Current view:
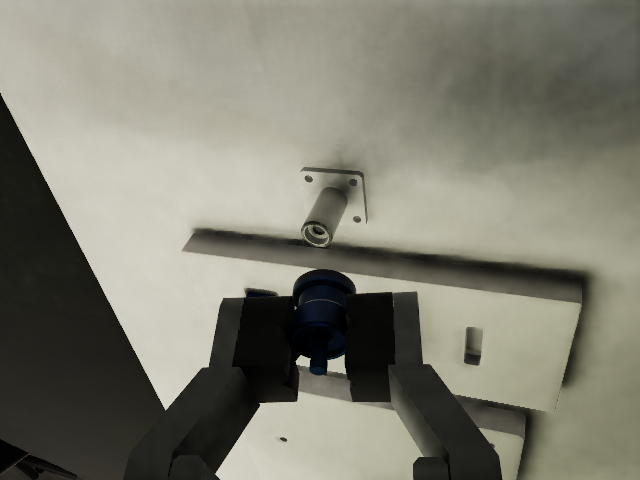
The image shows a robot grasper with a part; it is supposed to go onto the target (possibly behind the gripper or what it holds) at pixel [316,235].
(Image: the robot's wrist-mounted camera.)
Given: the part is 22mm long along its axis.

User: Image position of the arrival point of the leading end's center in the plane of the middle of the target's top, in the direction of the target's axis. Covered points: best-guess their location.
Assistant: (346, 236)
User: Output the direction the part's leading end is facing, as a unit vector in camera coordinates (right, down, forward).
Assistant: [0.07, -0.67, 0.74]
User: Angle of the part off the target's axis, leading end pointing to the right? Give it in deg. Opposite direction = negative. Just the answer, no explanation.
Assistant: -13
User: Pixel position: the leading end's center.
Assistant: (324, 289)
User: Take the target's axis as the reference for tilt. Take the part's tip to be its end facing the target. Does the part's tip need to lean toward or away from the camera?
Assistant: It needs to lean toward the camera.
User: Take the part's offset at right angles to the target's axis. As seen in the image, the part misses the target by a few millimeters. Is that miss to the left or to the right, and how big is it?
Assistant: To the right, 7 mm
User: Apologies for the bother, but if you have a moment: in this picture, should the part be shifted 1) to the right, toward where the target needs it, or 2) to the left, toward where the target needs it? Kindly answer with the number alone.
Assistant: 2
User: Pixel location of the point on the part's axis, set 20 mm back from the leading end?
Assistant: (318, 363)
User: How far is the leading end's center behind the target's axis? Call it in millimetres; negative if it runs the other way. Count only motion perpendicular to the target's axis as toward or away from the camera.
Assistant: -4
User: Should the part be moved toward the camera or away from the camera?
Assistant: away from the camera
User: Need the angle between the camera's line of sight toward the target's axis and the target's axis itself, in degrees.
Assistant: 45 degrees
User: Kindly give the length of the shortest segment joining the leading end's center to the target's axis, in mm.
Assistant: 8 mm
